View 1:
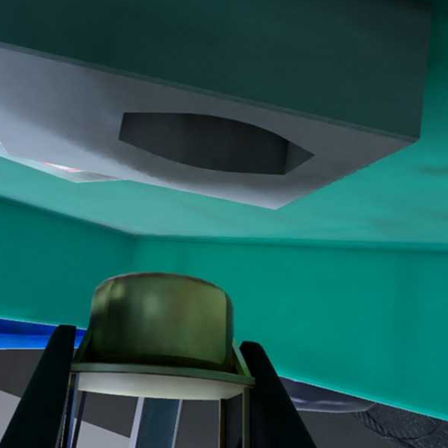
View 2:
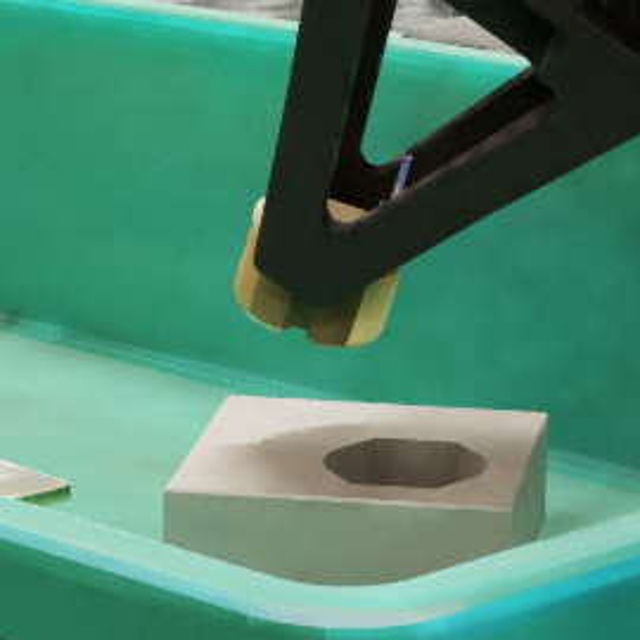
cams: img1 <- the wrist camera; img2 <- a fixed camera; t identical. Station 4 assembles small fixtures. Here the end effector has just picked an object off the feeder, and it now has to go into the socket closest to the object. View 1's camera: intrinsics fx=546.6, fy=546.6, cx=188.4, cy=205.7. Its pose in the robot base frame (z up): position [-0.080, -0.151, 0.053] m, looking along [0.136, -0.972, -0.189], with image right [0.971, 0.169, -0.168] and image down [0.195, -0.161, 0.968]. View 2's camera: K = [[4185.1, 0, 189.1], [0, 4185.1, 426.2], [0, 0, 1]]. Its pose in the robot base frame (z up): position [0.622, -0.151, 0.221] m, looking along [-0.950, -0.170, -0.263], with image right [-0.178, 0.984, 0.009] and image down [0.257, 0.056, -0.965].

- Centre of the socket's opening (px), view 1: (211, 146)
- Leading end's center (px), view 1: (162, 290)
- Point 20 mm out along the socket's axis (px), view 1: (191, 267)
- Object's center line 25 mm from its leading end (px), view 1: (152, 434)
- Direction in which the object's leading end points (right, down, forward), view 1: [0.04, -0.89, 0.45]
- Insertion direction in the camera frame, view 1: [0.17, -0.97, 0.19]
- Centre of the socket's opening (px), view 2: (405, 462)
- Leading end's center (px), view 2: (303, 320)
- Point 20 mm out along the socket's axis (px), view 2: (408, 349)
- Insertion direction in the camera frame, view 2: [-0.01, 0.96, 0.26]
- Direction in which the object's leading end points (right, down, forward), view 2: [-0.27, 0.89, 0.37]
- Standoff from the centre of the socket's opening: 23.7 mm
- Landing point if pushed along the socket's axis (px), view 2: (301, 454)
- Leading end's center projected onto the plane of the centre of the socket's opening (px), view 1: (184, 170)
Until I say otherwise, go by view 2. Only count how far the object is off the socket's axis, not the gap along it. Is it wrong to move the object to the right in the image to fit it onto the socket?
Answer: No
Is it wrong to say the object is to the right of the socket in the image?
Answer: Yes
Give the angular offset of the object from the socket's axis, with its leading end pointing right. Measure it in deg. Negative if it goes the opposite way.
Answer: -16
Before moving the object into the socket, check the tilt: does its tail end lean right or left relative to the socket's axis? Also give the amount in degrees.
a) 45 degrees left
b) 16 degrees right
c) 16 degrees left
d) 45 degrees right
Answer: b
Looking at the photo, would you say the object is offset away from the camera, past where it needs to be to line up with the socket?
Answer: Yes
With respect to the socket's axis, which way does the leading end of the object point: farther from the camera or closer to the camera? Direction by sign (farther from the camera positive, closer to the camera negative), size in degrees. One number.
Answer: 6
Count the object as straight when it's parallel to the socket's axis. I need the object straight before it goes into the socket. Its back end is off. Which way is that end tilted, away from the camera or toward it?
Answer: Toward the camera.
